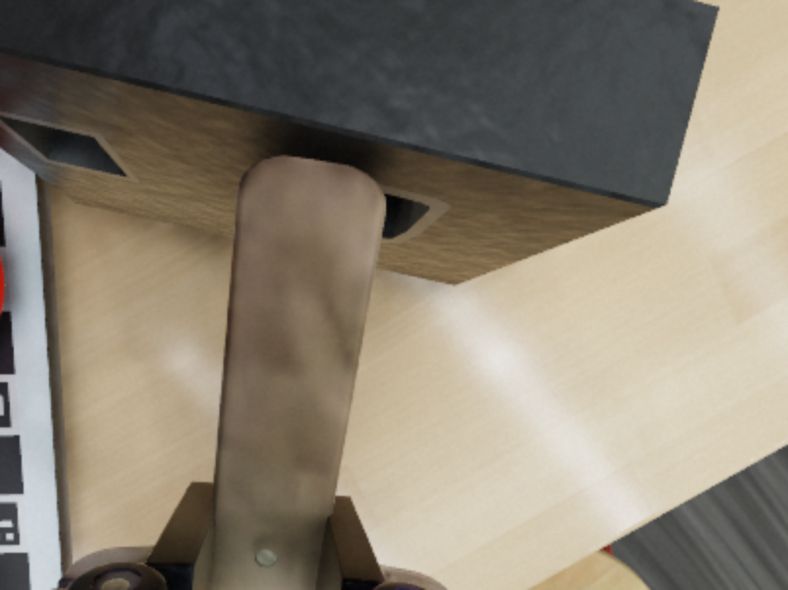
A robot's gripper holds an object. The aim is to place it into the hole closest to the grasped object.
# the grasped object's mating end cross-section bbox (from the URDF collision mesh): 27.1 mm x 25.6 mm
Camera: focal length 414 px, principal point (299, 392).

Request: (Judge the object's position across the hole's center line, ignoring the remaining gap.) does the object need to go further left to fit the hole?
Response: no
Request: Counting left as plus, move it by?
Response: -10.1 mm
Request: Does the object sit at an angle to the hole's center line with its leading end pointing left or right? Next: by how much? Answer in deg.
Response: Left, 4°
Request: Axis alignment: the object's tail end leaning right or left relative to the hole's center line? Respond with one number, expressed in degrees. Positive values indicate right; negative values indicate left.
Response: 4
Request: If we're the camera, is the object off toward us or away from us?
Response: toward us
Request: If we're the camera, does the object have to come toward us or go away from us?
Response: away from us
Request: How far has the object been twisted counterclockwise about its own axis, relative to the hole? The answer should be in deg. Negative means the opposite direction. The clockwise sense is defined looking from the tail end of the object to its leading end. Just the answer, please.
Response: 0
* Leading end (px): (312, 184)
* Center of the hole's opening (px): (355, 213)
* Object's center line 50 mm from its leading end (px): (281, 436)
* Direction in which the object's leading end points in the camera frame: [0.12, -0.99, -0.10]
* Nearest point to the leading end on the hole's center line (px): (354, 220)
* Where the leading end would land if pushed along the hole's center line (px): (313, 177)
